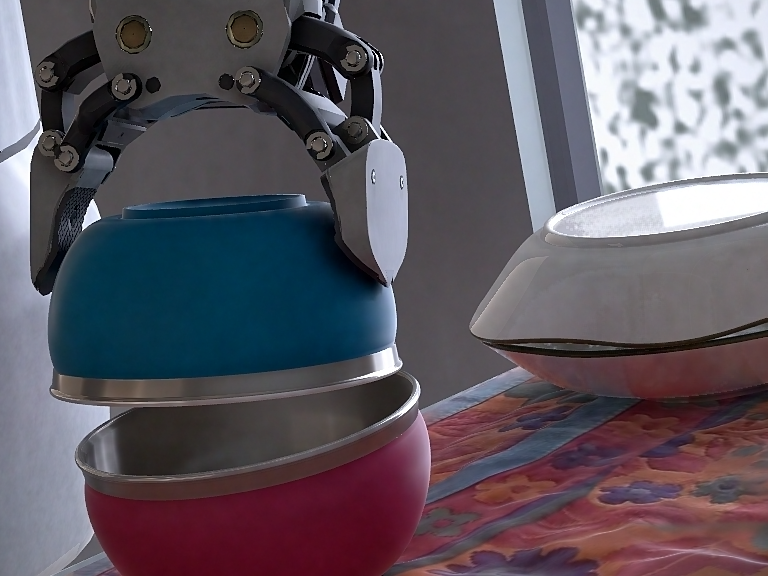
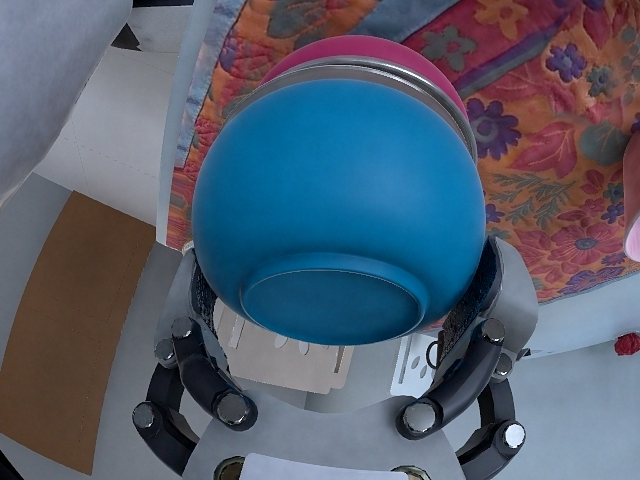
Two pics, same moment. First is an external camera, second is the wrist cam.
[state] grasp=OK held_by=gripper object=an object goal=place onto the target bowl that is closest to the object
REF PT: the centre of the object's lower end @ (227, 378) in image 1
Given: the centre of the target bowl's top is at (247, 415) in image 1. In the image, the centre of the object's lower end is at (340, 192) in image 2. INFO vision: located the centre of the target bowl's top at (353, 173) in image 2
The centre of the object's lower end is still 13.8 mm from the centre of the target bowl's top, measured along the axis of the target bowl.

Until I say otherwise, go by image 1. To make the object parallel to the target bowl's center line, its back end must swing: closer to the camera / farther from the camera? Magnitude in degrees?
7° closer

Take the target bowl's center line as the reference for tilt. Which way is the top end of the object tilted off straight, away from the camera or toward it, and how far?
Away from the camera, 7 degrees

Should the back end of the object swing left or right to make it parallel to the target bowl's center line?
Left

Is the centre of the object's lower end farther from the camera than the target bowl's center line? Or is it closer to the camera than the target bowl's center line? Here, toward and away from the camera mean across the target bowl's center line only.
Farther

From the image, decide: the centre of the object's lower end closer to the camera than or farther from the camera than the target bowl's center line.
Farther

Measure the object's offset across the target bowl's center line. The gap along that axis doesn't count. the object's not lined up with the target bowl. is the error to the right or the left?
to the left

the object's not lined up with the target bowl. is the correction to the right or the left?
to the right
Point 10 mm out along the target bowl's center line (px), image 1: (241, 388)
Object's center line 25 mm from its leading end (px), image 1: (221, 307)
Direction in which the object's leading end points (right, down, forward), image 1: [0.07, 0.99, 0.09]
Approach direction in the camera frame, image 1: [0.18, 0.96, 0.22]
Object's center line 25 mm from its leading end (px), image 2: (337, 234)
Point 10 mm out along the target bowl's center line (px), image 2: (351, 188)
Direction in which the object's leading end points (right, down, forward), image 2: [0.09, -0.78, 0.62]
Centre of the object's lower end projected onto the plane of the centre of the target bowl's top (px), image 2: (343, 171)
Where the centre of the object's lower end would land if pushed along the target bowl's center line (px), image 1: (234, 416)

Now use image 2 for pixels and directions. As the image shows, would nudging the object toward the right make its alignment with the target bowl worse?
No
